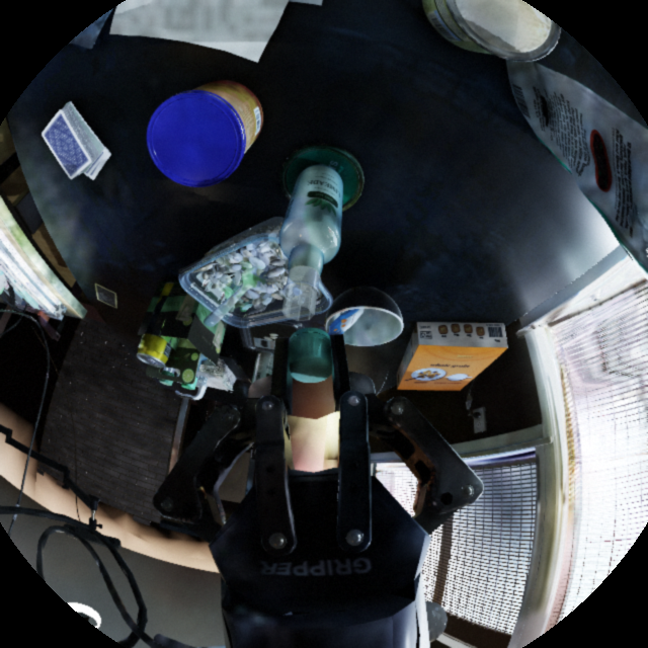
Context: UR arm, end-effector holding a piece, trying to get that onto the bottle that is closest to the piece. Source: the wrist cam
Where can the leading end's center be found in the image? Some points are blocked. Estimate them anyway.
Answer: x=310, y=342
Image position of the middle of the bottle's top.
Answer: x=298, y=312
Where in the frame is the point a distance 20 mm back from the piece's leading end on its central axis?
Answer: x=310, y=369
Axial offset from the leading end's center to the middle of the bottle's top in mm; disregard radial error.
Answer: 19 mm
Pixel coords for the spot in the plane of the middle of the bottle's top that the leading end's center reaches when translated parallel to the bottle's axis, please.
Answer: x=313, y=314
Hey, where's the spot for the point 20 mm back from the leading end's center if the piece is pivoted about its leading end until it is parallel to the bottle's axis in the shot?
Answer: x=306, y=374
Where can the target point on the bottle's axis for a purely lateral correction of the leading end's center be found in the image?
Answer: x=294, y=340
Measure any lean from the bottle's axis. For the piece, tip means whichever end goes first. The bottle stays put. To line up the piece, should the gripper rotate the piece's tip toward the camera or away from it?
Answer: Rotate the tip 16° toward the camera.
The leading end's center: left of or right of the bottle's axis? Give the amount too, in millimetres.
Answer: right, 10 mm
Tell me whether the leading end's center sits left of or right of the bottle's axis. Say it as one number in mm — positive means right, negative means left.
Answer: 10
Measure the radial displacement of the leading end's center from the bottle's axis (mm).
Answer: 10 mm
